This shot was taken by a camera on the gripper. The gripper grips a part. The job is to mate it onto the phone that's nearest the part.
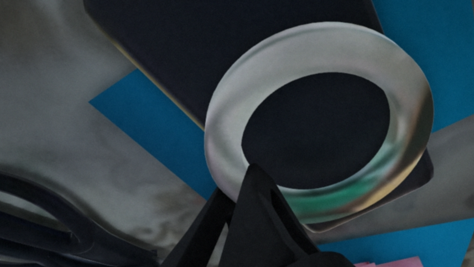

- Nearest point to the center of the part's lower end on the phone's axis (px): [309, 123]
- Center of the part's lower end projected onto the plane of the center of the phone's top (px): [313, 125]
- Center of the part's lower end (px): [315, 134]
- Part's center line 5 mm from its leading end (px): [318, 140]
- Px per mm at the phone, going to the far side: 1.9
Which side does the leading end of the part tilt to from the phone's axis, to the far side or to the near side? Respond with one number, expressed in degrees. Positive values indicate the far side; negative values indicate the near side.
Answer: 4
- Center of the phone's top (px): [307, 114]
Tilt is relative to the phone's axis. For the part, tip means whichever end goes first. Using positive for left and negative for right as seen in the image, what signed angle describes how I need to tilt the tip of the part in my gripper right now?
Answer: -3°
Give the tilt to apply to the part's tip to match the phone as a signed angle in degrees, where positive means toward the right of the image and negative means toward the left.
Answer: +3°
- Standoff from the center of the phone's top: 6.1 mm
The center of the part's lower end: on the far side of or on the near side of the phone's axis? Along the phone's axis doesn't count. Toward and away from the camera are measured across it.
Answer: Far side
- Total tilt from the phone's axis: 4 degrees
